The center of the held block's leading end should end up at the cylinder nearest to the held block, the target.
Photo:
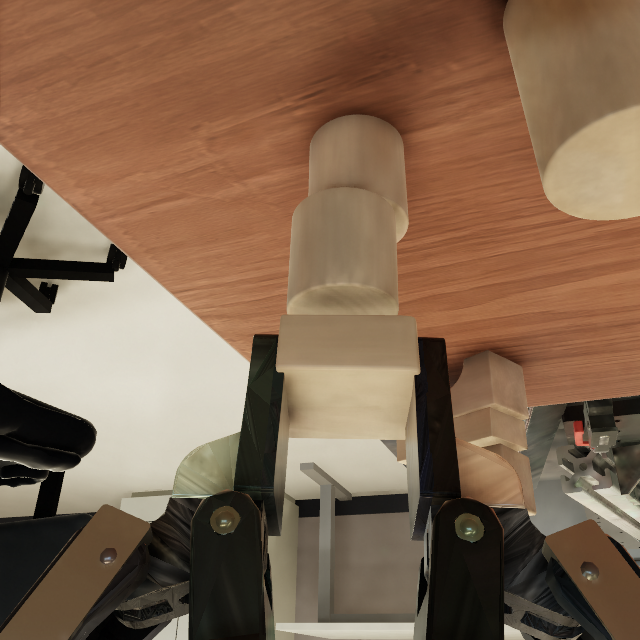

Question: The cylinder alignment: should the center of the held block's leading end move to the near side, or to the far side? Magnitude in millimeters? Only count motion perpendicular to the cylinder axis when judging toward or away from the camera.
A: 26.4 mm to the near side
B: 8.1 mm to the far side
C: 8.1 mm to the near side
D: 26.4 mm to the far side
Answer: B

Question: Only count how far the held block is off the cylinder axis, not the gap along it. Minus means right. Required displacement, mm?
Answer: 1.7 mm

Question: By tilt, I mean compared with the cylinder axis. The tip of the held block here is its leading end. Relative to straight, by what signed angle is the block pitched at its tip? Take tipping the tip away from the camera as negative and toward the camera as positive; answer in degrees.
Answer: -12°
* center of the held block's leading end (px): (348, 354)
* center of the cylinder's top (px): (341, 313)
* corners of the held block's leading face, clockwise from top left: (280, 312), (418, 313), (408, 390), (289, 388)
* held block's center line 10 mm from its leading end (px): (348, 389)
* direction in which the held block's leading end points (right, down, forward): [0.03, -0.76, 0.65]
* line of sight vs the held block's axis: 53°
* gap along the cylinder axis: 15.3 mm
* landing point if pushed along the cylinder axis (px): (348, 297)
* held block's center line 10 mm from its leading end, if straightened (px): (348, 394)
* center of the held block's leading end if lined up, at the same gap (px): (341, 368)
